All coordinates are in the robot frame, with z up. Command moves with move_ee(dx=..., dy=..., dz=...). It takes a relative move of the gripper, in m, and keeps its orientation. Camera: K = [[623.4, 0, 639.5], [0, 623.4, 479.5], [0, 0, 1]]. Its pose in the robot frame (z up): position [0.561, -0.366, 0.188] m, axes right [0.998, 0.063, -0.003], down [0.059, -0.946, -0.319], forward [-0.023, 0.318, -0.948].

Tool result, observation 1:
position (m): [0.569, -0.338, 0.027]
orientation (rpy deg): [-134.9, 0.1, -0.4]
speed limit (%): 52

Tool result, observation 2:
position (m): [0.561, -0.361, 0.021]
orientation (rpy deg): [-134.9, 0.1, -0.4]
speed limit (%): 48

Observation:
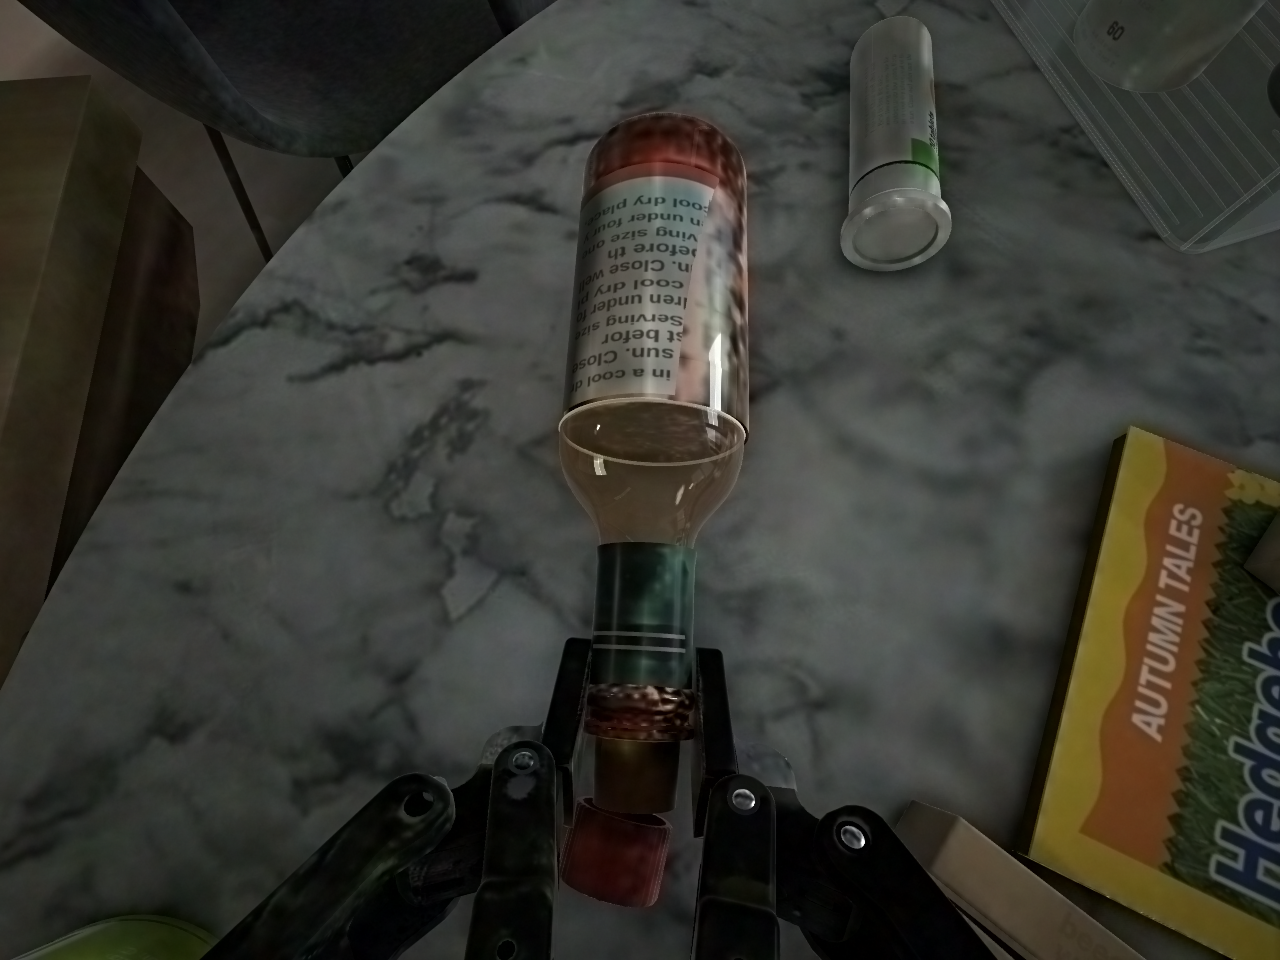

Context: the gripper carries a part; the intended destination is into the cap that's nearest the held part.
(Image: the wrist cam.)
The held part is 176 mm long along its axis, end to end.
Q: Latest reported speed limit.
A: 48%
